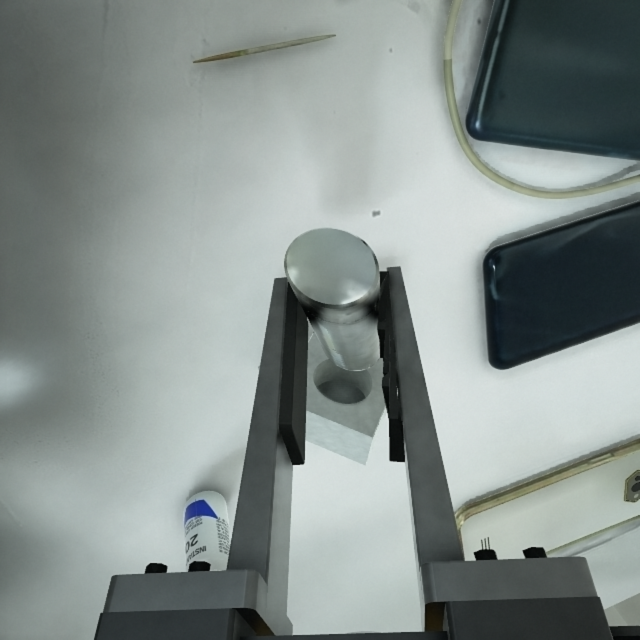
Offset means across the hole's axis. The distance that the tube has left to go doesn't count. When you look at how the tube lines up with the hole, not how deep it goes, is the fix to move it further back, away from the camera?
No
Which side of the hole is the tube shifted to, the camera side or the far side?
The far side, 1 mm.
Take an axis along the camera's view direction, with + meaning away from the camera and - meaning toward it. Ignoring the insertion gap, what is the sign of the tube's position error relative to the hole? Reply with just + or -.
+
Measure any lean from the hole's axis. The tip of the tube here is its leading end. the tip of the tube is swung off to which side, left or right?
right
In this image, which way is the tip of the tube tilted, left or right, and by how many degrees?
Right, 5 degrees
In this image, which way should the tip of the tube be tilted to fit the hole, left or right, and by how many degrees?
Left, 5 degrees
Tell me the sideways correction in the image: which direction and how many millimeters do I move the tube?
Left, 1 mm
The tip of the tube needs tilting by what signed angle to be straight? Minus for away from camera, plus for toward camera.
+22°
